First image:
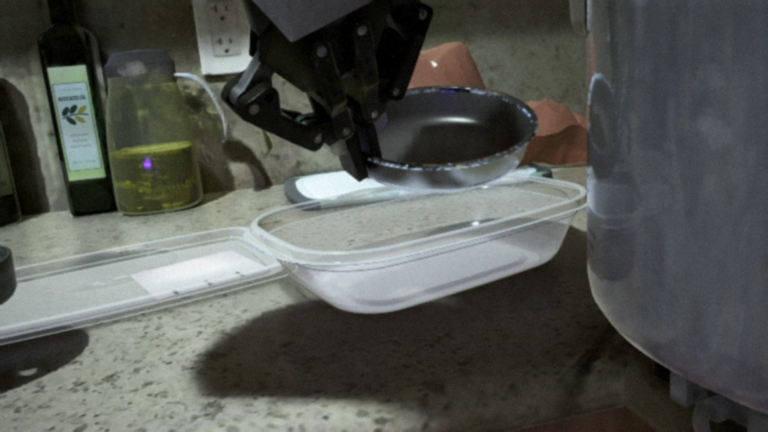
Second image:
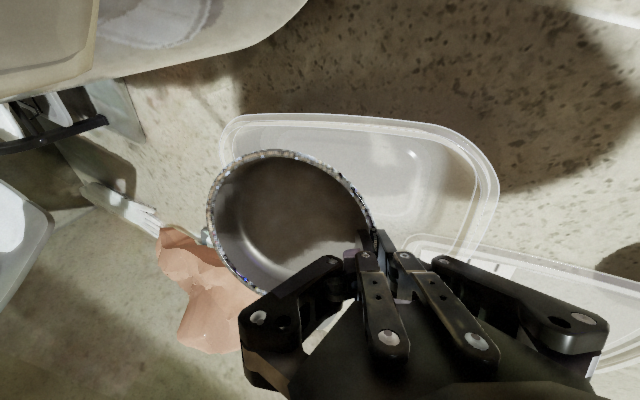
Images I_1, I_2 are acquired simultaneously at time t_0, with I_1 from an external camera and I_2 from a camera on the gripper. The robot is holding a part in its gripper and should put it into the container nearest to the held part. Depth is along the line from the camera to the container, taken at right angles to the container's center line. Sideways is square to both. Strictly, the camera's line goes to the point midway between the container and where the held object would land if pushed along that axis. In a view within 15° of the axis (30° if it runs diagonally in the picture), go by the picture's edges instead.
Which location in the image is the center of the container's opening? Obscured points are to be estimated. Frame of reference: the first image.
(422, 204)
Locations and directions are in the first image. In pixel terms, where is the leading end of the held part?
(438, 156)
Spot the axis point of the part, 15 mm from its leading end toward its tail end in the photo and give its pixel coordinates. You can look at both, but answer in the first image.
(438, 136)
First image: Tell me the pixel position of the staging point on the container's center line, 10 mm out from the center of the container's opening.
(421, 190)
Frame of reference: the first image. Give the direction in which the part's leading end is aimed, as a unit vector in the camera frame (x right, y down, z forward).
[0.07, 0.84, 0.53]
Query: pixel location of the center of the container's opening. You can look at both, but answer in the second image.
(328, 204)
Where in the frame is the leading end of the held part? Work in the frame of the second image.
(297, 223)
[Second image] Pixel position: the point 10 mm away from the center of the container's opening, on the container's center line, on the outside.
(324, 211)
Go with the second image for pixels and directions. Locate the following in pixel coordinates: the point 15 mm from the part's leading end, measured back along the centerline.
(290, 232)
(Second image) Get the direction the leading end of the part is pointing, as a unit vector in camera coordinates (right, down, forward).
[0.25, -0.38, 0.89]
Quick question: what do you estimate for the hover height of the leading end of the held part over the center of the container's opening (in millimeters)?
32.7
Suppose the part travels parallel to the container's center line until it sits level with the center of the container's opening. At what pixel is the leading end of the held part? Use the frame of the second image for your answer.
(313, 200)
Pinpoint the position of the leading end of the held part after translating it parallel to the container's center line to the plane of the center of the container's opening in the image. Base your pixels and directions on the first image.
(441, 201)
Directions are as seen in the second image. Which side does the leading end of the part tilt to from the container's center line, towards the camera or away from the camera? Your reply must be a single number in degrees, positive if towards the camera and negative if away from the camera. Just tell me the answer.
-19
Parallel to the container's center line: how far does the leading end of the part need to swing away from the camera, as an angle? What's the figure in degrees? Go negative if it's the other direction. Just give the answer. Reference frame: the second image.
-19
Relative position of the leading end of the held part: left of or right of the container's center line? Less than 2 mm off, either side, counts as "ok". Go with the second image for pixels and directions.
Left
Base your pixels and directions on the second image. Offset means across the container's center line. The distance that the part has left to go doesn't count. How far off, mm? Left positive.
14.1 mm
